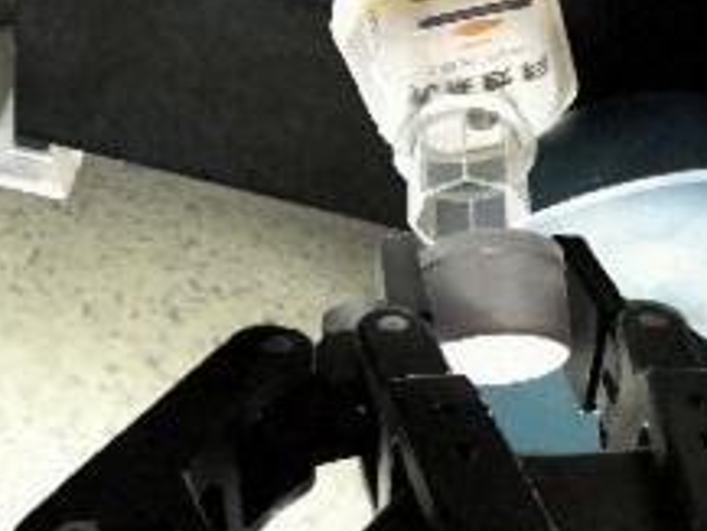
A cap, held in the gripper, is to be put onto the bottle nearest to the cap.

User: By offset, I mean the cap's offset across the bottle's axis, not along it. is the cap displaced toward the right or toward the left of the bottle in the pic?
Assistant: toward the right
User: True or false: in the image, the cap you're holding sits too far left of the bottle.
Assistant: False
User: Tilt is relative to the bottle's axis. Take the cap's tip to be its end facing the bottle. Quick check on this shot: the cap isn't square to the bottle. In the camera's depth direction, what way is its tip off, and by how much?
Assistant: Toward the camera, 14°
